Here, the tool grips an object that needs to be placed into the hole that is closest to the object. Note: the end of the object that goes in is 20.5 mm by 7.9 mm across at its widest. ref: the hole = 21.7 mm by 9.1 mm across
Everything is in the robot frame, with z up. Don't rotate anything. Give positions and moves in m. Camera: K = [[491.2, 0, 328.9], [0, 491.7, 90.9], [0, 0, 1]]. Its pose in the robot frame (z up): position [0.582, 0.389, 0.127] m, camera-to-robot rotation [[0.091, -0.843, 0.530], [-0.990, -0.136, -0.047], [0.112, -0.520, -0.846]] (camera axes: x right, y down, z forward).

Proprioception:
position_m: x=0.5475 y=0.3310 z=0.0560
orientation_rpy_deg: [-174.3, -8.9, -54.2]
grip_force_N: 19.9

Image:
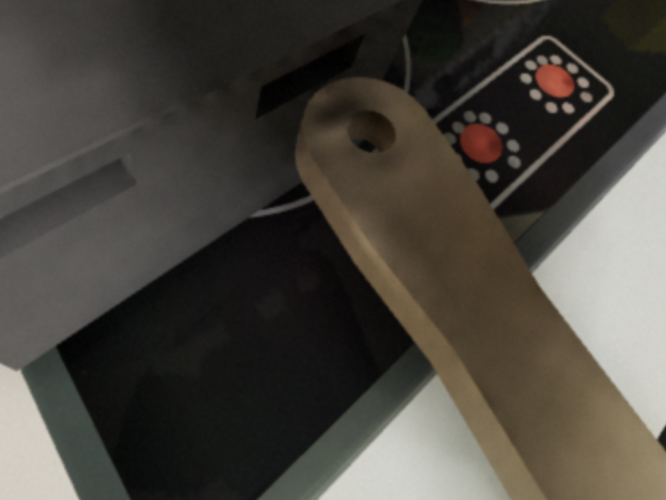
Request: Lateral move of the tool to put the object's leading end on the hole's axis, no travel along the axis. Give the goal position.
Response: x=0.5473 y=0.3312 z=0.0556
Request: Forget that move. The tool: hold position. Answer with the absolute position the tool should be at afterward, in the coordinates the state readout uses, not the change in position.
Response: x=0.5475 y=0.3310 z=0.0560
